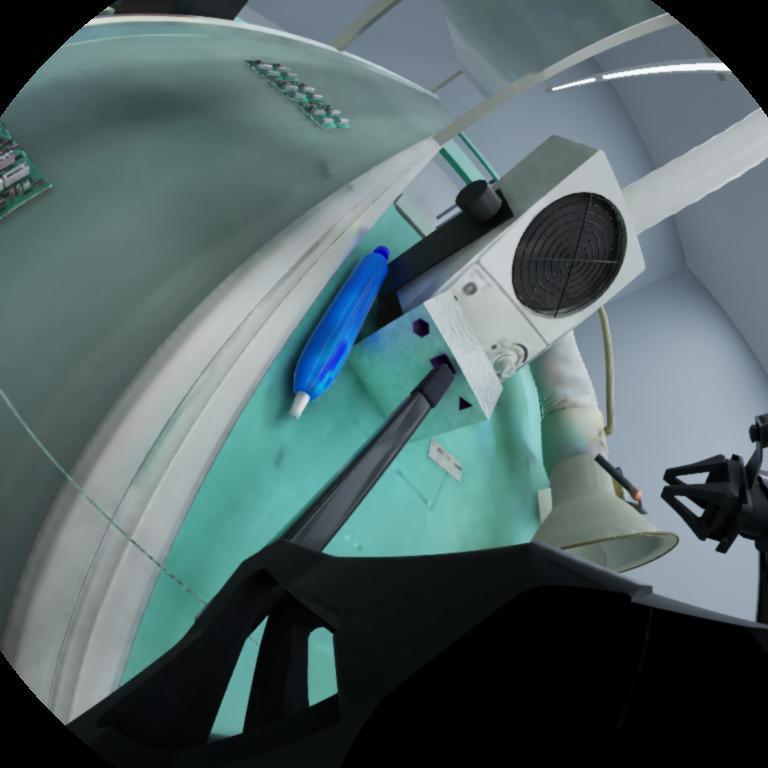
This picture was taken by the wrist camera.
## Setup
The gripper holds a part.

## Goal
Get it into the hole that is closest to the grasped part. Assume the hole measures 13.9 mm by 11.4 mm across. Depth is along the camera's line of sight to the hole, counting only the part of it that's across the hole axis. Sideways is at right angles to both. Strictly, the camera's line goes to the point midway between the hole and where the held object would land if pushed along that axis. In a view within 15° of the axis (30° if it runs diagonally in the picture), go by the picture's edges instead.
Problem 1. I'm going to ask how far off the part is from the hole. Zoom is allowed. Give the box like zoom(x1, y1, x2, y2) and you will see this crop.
zoom(390, 330, 490, 430)
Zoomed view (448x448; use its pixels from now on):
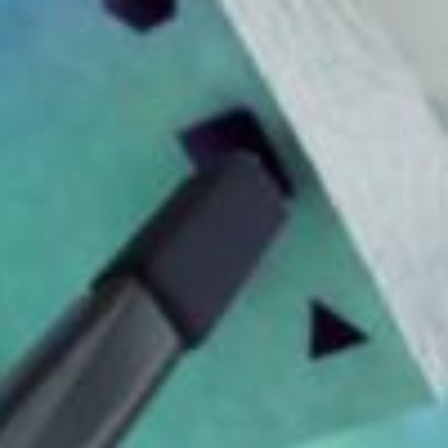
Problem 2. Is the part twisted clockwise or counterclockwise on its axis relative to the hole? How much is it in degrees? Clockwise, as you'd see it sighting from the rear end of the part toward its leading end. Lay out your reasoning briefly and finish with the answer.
Across its leading end, its midline runs from (220, 157) to (268, 229)
Matched to the hole, that would run from (223, 156) to (265, 230)
So it's rolled about 5° counterclockwise
Answer: counterclockwise, 5 deg
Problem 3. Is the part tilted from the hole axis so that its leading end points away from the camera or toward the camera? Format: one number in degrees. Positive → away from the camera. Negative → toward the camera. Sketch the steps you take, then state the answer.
If it were straight, the part would be seen about 31° from end-on
It's seen about 28° from end-on
Its rear end leans 31 - 28 = 3° toward the camera, so its leading end points away from the camera
Answer: 3
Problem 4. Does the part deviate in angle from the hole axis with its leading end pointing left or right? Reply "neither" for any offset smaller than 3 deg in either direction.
neither
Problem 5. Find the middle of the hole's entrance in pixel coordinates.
(238, 164)
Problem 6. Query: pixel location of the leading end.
(244, 193)
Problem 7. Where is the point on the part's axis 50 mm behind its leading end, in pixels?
(100, 373)
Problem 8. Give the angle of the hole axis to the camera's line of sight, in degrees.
31 deg
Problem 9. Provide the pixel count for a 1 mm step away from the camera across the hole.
6.3
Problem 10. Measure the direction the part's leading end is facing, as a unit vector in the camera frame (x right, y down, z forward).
[0.46, -0.40, 0.80]
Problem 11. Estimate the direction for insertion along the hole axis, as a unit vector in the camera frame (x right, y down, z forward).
[0.50, -0.41, 0.76]
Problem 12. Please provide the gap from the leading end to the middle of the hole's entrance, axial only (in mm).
5.8 mm
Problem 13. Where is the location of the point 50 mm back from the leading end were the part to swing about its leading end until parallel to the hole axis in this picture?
(77, 377)
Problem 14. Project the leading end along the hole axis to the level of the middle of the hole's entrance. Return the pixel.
(259, 177)
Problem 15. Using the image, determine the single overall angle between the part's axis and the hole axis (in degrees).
3 deg
